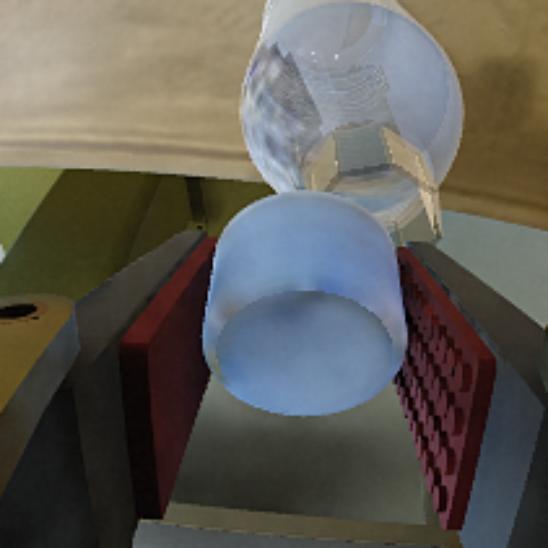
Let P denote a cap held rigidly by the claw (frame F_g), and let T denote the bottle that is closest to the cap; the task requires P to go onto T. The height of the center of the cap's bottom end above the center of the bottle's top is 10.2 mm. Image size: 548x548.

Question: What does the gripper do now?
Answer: Swing the cap's tail end 3° toward the viewer, pivoting on its leading end. Move the cap 13.5 mm to the right and 0.8 mm toward the viewer. Then push it straight on.
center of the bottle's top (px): [376, 225]
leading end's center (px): [305, 265]
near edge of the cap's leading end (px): [293, 187]
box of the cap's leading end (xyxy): [215, 187, 395, 330]
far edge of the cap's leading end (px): [314, 330]
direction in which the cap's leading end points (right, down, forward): [-0.01, -0.77, 0.64]
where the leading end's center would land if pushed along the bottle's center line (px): [305, 235]
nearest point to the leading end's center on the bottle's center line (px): [381, 255]
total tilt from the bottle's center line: 3°
